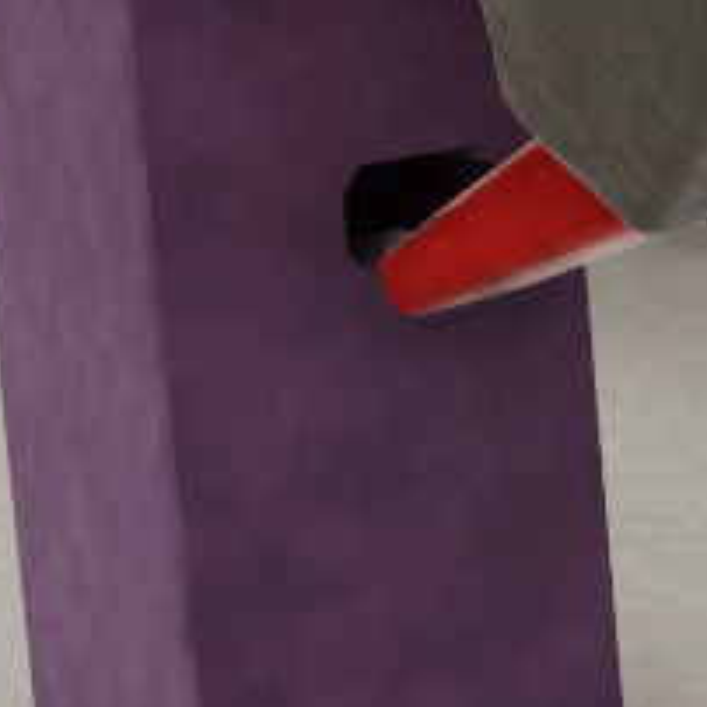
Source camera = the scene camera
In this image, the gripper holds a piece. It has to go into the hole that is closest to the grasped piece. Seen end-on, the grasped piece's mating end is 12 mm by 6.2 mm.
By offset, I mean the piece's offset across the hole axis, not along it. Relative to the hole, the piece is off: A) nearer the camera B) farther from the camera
A
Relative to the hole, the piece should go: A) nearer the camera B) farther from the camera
B
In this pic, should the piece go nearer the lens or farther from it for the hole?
Farther
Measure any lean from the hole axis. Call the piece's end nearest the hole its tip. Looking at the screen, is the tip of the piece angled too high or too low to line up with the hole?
Too low
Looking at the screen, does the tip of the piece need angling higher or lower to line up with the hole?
Higher
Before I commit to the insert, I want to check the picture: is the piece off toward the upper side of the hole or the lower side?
It's off toward the lower side in the picture.
